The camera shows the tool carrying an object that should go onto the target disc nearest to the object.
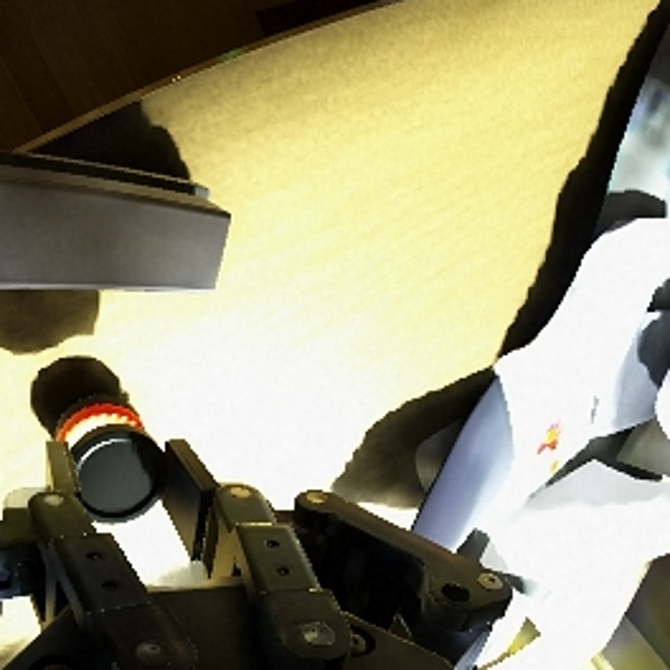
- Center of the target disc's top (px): (104, 452)
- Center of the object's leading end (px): (113, 470)
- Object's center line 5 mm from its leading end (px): (116, 477)
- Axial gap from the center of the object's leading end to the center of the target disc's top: 18.2 mm
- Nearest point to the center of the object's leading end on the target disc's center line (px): (113, 485)
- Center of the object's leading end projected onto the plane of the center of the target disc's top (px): (103, 438)
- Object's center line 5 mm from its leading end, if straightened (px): (116, 480)

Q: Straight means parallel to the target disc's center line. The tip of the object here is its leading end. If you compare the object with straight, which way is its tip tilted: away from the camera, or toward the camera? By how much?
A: Away from the camera, 11 degrees

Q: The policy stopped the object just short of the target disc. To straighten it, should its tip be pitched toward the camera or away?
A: Its tip should be pitched toward the camera.

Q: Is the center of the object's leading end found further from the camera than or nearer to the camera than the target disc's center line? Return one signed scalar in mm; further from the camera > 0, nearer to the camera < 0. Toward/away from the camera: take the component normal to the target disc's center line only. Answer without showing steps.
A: -5.8
